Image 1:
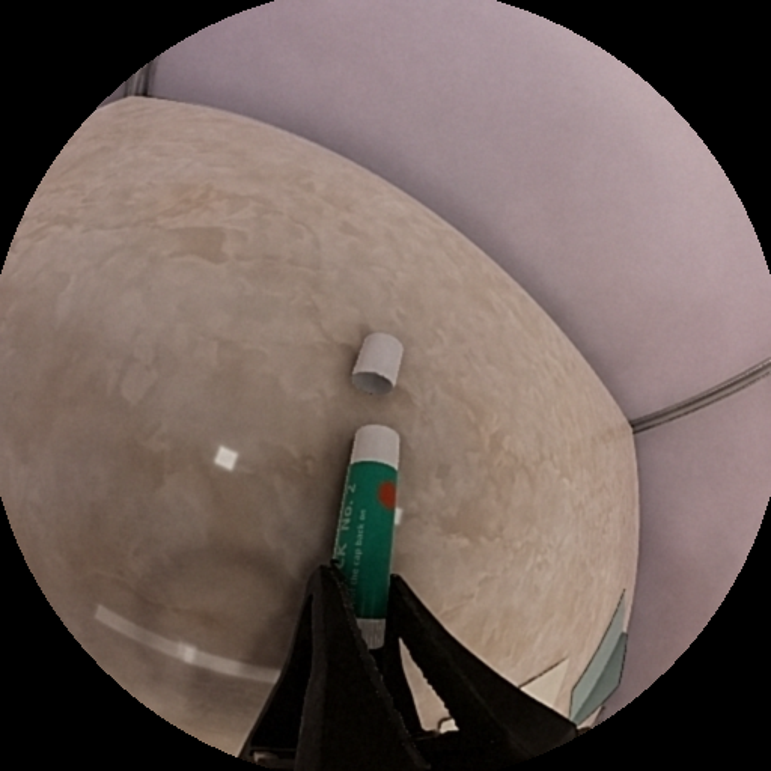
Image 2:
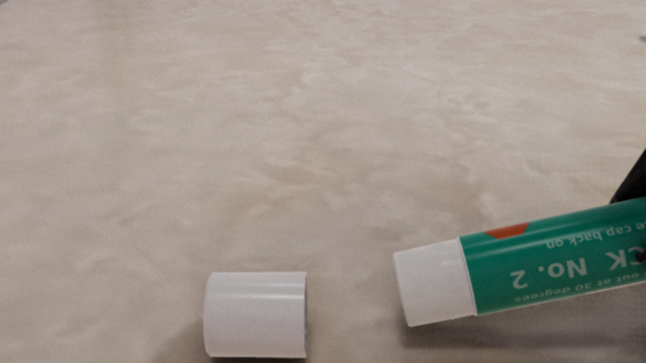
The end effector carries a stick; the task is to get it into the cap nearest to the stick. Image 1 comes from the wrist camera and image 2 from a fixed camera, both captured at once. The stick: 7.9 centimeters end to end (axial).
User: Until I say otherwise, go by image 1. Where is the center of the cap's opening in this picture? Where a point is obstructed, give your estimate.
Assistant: x=372, y=383
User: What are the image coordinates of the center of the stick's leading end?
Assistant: x=377, y=436
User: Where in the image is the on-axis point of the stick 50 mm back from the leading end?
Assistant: x=362, y=561
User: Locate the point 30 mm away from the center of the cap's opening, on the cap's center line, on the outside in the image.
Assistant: x=353, y=447
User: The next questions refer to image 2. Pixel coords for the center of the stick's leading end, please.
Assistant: x=400, y=289
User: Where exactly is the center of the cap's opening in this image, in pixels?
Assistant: x=305, y=314
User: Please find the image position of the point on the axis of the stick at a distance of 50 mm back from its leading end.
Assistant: x=613, y=245
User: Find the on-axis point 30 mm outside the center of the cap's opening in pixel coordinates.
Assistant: x=437, y=314
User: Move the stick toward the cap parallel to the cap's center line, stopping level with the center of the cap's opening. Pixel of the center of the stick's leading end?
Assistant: x=306, y=289
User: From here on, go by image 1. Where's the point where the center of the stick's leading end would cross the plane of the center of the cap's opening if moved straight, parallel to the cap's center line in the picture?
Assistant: x=389, y=390
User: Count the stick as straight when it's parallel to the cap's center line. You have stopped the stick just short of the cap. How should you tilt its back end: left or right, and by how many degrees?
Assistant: Left, 5.8°
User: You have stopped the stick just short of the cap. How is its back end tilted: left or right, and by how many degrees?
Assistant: Right, 5.8°
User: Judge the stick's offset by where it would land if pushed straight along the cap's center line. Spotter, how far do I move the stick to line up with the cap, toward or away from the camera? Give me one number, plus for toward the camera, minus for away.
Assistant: +2.0 mm
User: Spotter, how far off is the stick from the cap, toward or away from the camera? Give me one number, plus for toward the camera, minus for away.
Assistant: -2.0 mm
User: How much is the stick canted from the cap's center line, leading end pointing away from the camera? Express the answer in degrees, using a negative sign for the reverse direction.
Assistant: 12.6
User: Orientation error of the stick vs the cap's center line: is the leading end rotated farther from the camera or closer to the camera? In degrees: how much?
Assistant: Farther, 12.6 deg
